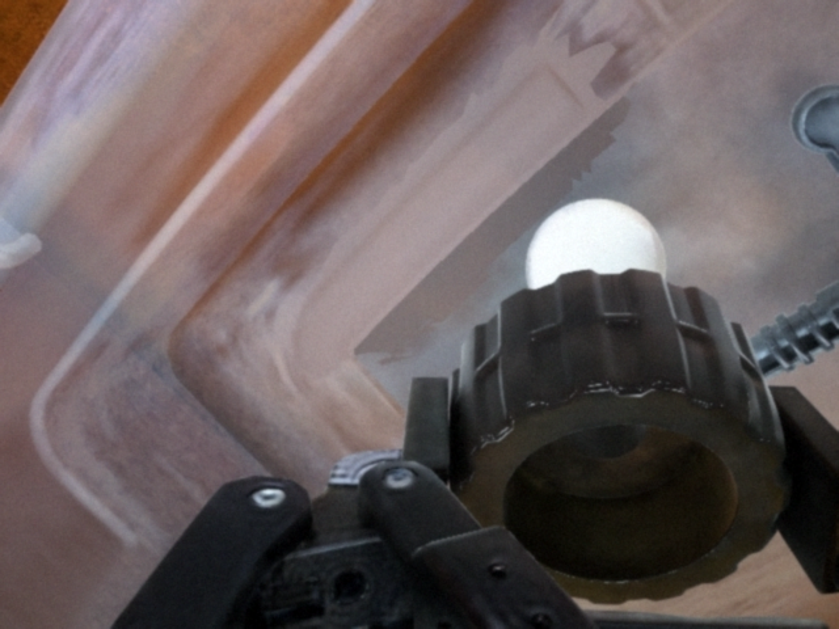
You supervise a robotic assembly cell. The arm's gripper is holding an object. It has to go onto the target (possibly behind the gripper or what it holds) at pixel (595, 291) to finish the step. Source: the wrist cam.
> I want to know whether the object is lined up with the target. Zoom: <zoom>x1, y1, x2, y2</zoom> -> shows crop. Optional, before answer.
<zoom>310, 139, 800, 629</zoom>
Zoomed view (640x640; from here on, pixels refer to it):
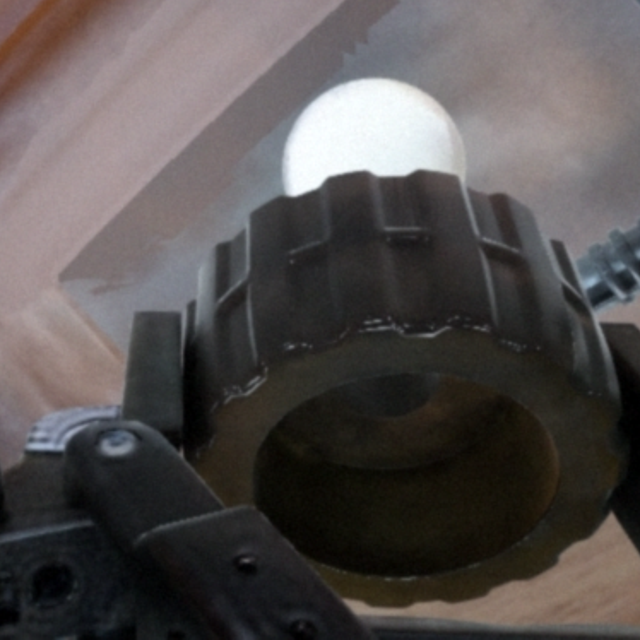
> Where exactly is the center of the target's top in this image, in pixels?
[373, 199]
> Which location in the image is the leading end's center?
[378, 328]
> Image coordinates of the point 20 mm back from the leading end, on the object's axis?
[392, 420]
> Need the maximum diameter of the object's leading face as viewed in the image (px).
398
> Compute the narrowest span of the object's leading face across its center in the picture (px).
295
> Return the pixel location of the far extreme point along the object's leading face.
[376, 461]
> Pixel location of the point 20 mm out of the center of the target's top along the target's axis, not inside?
[373, 240]
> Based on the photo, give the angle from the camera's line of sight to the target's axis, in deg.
21
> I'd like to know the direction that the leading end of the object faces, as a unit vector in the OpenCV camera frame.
[0.08, -0.58, 0.81]
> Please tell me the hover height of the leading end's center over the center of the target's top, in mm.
39.8
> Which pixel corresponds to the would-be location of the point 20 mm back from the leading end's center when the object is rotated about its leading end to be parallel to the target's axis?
[379, 394]
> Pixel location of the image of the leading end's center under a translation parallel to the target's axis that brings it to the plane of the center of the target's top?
[376, 232]
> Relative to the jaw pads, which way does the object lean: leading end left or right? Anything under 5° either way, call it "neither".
neither
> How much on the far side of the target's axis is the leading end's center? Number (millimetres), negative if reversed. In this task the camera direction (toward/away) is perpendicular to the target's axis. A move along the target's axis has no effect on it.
6.8
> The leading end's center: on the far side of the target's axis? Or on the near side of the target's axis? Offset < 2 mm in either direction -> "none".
Far side
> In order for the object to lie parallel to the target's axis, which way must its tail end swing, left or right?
Left
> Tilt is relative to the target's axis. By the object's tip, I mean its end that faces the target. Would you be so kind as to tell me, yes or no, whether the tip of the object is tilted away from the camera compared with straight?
No
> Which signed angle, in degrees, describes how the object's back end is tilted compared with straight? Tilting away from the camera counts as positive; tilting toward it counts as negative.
+14°
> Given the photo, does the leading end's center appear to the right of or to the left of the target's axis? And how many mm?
0.6 mm right
